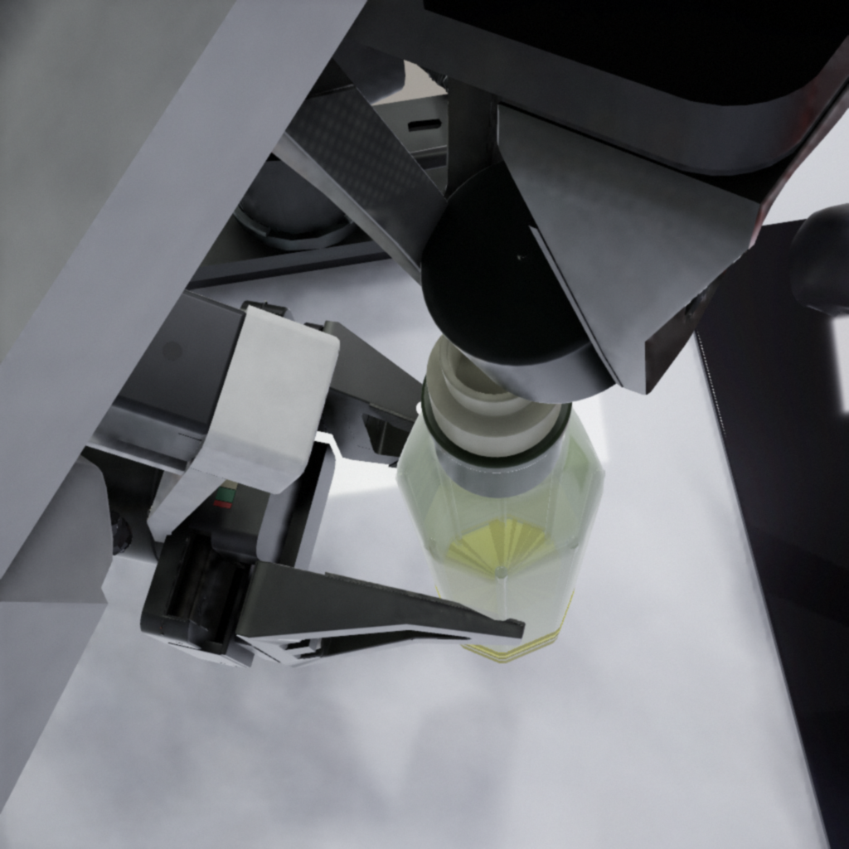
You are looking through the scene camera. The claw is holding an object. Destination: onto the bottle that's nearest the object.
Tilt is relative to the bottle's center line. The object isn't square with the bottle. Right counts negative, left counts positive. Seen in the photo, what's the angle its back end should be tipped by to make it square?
-16°

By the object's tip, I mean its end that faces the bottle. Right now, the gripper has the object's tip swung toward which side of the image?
Right

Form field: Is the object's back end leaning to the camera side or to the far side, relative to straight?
The back end leans 8° to the camera side.

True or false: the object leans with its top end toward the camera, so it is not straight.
True

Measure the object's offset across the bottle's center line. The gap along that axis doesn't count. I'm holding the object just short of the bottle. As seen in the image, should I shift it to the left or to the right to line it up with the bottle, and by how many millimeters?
To the left, 10.3 mm

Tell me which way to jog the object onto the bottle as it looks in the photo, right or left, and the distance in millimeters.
Left, 10.3 millimeters

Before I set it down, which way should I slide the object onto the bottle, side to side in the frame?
Left
